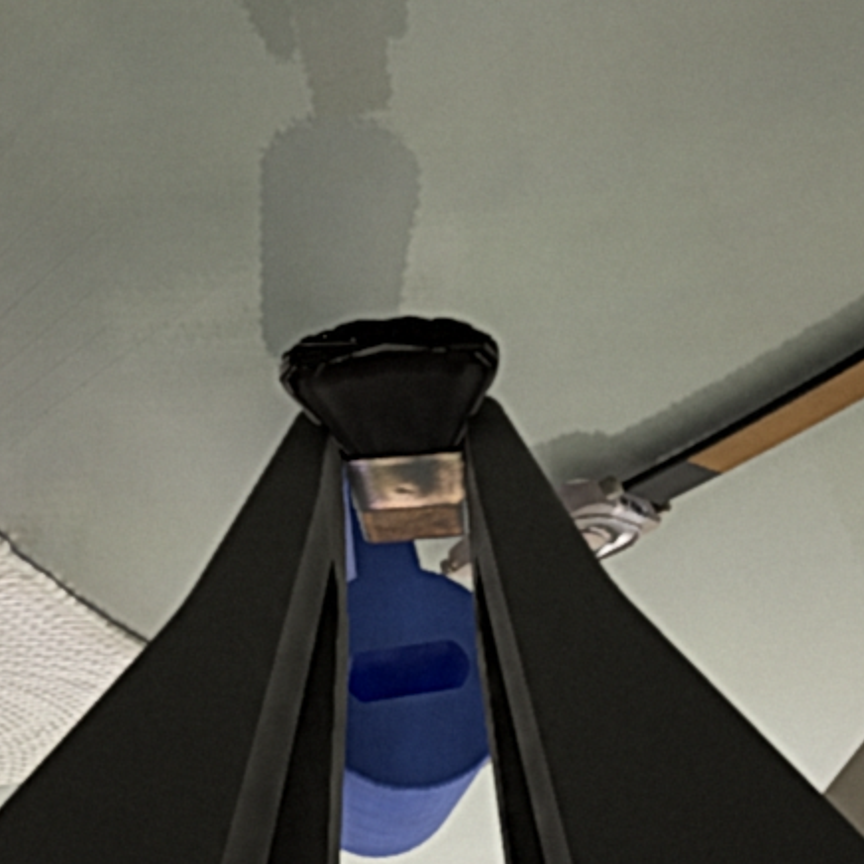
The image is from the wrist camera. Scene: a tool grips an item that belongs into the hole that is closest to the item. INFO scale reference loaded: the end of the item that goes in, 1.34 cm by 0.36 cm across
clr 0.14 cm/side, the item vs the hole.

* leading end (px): [416, 529]
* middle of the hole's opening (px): [407, 670]
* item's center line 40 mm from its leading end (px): [384, 337]
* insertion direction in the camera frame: [-0.09, 0.59, 0.80]
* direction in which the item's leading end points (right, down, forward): [0.09, 0.57, 0.82]
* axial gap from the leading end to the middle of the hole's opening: 23 mm
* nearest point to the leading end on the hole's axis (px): [429, 606]
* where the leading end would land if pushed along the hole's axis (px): [396, 601]

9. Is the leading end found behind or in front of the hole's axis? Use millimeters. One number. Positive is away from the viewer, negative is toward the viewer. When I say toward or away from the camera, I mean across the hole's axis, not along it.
+8

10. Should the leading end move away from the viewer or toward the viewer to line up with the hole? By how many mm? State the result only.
toward, 8 mm

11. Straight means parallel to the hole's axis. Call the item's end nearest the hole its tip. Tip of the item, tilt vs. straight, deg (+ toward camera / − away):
-4.2°

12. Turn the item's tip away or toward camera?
toward

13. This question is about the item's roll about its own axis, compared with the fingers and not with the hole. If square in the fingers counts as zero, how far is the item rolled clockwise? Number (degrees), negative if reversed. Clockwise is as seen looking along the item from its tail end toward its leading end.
-0.8

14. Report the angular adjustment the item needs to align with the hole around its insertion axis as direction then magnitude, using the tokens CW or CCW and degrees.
CCW 7.6

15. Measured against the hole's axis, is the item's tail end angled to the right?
no
